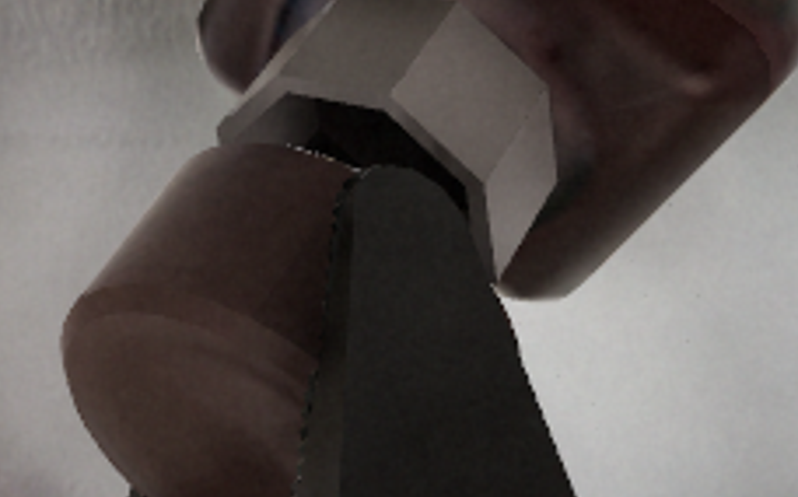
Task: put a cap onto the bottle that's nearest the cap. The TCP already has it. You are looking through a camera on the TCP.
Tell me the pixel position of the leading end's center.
[338, 289]
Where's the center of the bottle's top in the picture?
[353, 202]
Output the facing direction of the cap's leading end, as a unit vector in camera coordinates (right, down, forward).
[0.54, -0.58, 0.62]
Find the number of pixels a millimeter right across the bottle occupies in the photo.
14.3
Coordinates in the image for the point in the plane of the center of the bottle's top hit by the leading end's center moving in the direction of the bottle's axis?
[382, 225]
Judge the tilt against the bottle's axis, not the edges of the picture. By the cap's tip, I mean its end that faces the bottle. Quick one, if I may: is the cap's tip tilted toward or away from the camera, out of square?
Toward
